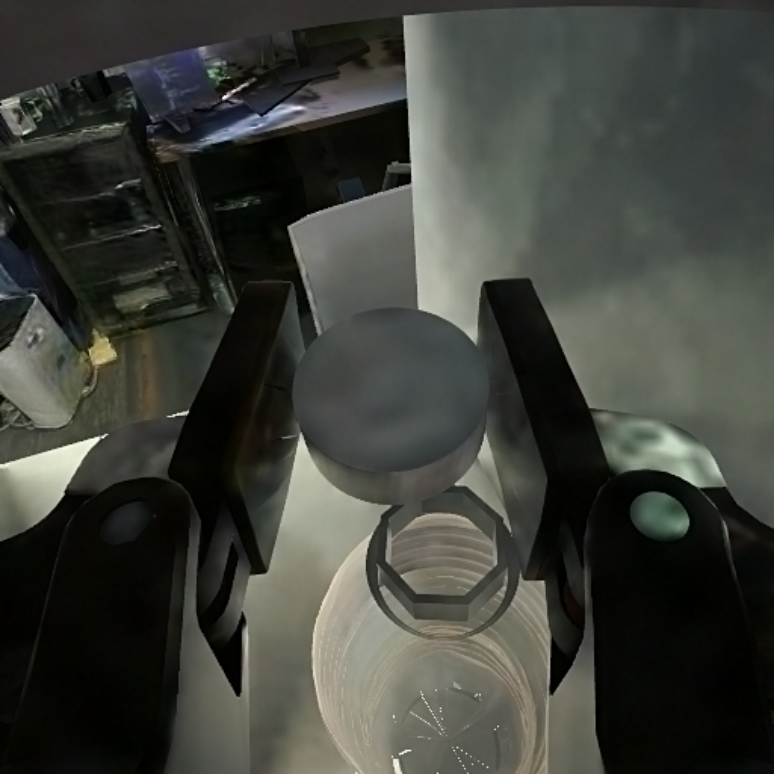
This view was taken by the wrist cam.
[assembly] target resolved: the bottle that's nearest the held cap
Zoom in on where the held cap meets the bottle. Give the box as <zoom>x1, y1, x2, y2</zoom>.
<zoom>230, 250, 620, 640</zoom>
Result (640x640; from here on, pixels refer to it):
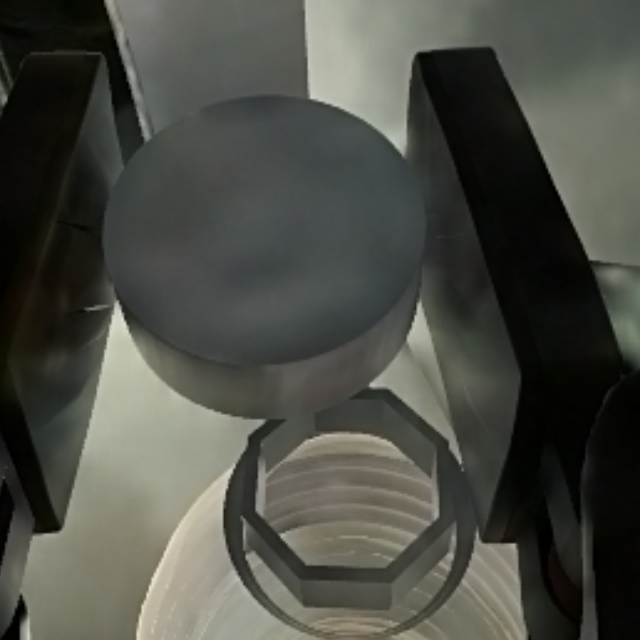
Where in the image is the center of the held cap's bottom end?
[269, 280]
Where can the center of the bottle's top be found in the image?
[346, 477]
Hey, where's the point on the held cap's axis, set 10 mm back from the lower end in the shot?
[263, 222]
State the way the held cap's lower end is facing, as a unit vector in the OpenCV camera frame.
[0.07, 0.55, 0.84]
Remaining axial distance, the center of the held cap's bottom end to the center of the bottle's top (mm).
19.1 mm
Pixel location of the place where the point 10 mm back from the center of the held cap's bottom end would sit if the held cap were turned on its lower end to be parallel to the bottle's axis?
[261, 210]
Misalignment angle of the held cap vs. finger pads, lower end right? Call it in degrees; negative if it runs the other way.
+2
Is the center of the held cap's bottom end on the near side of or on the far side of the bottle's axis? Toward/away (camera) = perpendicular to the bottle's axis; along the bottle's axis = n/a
far side
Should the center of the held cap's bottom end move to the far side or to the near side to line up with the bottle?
near side
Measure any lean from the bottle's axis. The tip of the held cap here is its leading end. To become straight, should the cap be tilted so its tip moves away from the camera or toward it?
It should be tilted so its tip moves toward the camera.
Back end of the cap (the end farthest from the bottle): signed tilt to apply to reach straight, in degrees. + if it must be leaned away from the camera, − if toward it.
7°
